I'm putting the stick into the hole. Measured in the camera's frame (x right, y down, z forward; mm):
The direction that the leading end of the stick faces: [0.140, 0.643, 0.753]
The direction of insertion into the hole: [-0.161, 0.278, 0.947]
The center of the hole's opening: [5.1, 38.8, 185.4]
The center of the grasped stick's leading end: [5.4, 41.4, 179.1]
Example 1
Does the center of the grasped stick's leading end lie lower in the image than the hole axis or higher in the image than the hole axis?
Lower
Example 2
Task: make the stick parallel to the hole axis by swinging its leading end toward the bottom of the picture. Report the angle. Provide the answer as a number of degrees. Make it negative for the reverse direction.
-24
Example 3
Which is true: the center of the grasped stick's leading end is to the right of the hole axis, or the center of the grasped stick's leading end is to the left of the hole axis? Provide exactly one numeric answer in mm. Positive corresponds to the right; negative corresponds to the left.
-0.6
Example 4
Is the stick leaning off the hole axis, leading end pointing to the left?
No
